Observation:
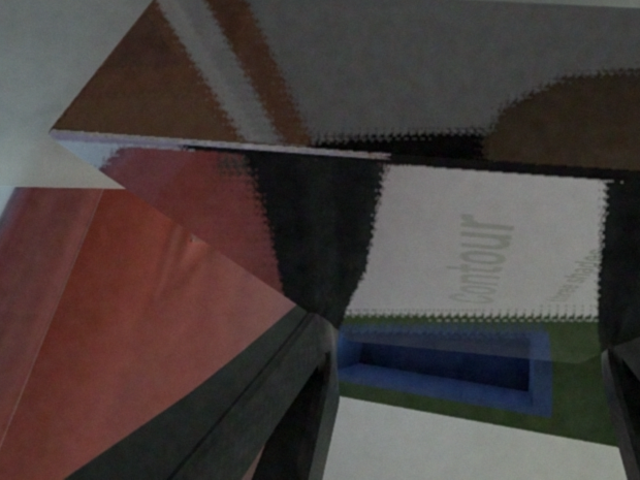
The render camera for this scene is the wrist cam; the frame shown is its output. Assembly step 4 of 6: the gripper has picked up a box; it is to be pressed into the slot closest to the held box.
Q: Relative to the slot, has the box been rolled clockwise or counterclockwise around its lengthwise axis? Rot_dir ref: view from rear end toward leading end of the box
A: Counterclockwise
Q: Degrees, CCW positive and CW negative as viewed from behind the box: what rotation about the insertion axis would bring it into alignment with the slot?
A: -3°
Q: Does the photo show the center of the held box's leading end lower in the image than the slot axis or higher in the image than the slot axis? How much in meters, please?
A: Higher, 0.0100 m
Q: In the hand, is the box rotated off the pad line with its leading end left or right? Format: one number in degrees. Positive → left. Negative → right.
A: 1
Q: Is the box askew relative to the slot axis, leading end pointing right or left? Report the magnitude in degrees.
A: Left, 6°
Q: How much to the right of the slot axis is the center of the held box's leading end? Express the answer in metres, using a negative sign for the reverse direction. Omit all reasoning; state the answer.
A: 0.0120
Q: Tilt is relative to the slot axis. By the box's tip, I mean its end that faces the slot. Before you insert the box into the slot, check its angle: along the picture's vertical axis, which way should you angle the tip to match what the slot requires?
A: Up
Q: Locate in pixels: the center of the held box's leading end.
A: (464, 315)
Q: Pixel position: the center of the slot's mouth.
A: (433, 352)
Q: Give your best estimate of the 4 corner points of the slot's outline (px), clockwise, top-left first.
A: (346, 304), (535, 331), (532, 407), (331, 372)
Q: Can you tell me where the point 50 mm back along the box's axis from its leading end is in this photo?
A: (467, 261)
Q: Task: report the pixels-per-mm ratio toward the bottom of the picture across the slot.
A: 3.9
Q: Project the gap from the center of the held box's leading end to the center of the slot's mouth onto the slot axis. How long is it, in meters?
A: Hard to tell when looking along the axis: probably 0.0160 to 0.0320 m. A side view would help.
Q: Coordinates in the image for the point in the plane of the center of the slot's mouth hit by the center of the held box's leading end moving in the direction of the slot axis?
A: (471, 315)
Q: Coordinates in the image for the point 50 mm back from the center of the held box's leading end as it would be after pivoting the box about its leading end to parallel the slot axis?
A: (436, 318)
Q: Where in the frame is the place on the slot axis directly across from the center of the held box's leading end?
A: (418, 360)
